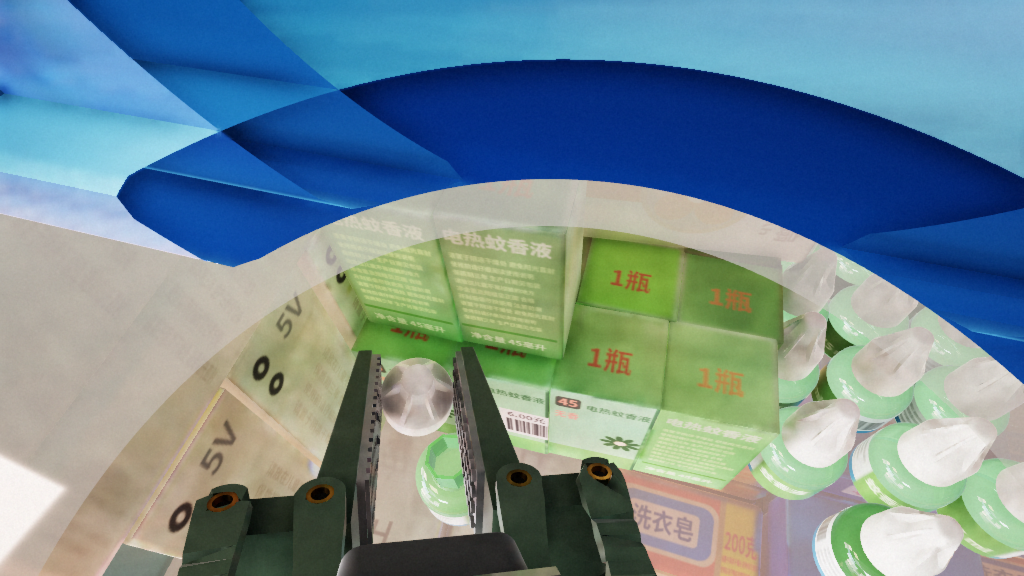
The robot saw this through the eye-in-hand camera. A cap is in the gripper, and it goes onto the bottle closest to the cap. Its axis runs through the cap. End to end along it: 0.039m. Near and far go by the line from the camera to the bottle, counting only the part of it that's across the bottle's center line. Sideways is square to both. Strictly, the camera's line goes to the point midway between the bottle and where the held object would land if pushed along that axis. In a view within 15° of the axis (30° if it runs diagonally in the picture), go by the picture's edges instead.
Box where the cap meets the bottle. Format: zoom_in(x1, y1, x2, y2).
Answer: zoom_in(340, 290, 560, 510)
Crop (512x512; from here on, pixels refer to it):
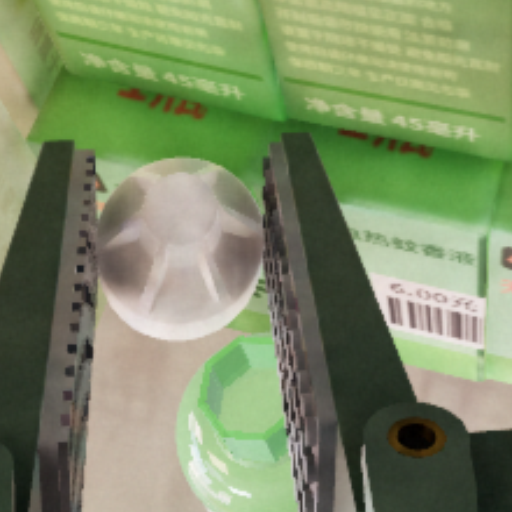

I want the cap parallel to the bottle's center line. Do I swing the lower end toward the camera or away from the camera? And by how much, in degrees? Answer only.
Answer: toward, 16 degrees

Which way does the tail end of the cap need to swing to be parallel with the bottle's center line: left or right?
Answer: left

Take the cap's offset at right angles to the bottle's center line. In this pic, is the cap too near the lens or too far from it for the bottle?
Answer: Too far

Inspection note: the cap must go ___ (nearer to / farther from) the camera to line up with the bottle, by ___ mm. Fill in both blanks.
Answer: Nearer to, 8.1 mm
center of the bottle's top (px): (252, 387)
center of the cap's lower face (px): (180, 257)
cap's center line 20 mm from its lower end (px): (180, 233)
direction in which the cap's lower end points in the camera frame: [-0.16, 0.37, 0.92]
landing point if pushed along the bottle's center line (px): (228, 355)
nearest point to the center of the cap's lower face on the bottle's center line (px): (207, 293)
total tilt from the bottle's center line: 17 degrees
